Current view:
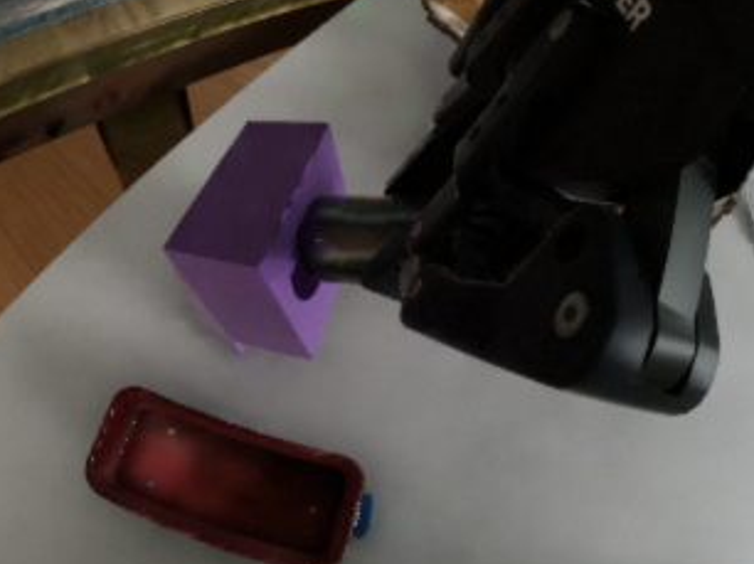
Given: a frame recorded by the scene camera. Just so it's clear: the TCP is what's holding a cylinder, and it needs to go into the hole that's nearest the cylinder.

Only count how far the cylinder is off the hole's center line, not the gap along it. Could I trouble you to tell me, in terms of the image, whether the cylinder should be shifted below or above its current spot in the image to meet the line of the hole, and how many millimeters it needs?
Below, 7.1 mm
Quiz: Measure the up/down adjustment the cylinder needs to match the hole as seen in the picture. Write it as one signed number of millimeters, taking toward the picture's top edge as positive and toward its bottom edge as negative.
-7.1 mm
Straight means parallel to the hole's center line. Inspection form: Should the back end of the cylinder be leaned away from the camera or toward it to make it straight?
The back end should be leaned 7.0° away from the camera.
